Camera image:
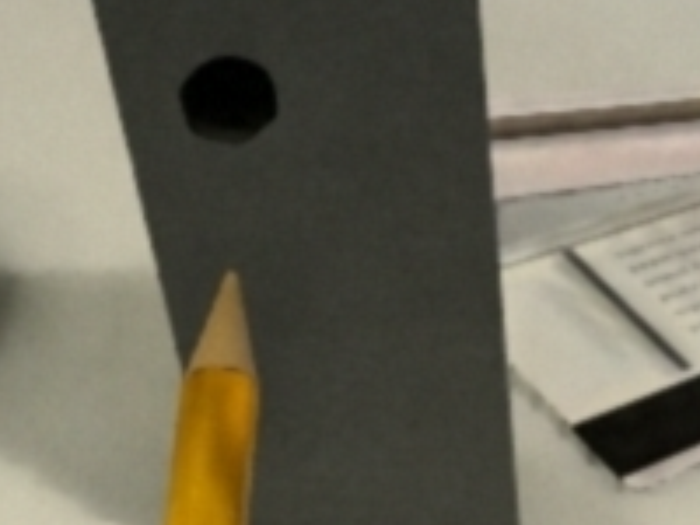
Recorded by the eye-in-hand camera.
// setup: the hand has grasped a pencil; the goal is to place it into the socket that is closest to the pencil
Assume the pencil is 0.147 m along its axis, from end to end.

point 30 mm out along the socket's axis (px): [238, 274]
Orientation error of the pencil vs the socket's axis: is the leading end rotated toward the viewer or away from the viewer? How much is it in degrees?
13 degrees toward
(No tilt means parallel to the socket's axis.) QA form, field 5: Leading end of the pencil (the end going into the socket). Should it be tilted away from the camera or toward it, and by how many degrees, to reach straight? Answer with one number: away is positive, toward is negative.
13°
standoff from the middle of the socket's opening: 27 mm
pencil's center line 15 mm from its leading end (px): [219, 398]
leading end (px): [232, 272]
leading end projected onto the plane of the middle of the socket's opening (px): [223, 117]
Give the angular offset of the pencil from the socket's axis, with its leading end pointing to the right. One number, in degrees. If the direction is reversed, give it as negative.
7
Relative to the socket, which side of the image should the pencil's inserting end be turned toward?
Left
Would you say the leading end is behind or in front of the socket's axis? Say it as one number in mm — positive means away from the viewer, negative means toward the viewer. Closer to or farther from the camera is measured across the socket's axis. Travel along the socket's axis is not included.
2
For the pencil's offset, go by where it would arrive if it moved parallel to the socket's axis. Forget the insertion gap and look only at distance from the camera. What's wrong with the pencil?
Too far from the camera.
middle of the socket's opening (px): [228, 101]
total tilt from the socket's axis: 15 degrees
